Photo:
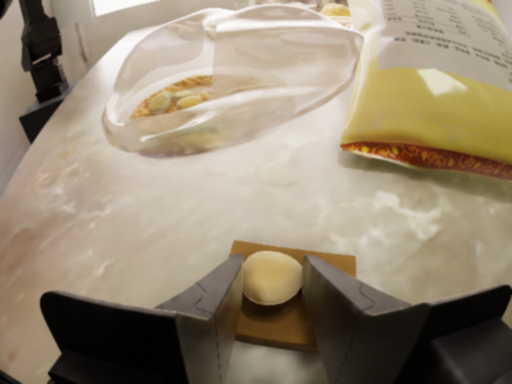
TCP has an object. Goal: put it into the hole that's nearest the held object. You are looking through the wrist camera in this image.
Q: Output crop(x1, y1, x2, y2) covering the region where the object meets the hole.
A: crop(210, 230, 320, 340)
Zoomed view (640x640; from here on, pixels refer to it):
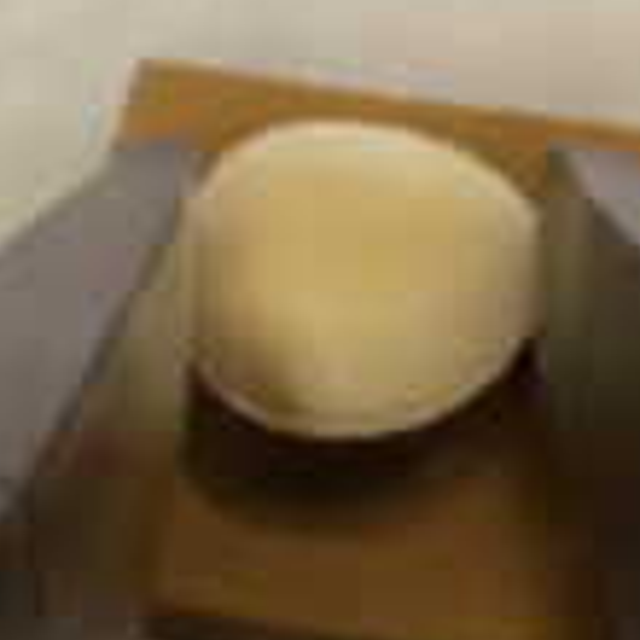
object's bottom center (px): (354, 304)
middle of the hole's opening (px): (345, 354)
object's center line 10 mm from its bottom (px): (364, 222)
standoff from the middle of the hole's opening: 3.9 mm
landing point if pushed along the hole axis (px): (353, 326)

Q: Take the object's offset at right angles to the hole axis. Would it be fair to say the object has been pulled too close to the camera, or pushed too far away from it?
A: pushed

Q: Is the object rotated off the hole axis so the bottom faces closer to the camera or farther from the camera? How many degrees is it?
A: closer, 10 degrees

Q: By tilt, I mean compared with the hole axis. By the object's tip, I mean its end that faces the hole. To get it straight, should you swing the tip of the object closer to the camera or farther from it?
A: farther
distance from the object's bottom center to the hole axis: 2.5 mm
